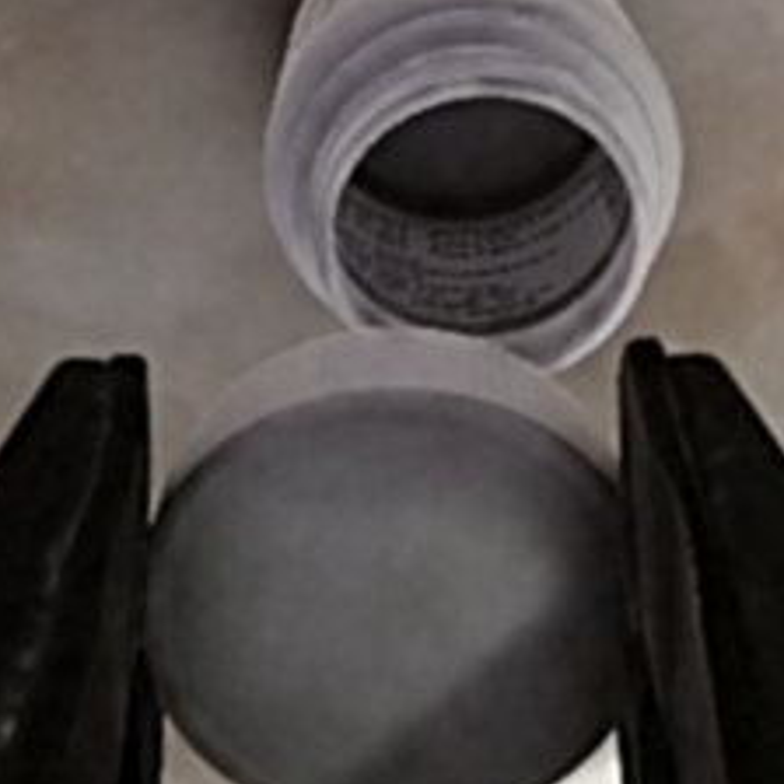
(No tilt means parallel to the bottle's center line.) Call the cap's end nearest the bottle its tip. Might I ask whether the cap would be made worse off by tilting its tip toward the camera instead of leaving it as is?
No

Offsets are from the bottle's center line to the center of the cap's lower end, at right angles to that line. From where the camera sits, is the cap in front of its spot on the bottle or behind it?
behind

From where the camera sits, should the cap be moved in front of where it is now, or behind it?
in front

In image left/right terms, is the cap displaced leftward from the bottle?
Yes

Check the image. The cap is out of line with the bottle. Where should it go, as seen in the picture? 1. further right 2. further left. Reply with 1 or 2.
1
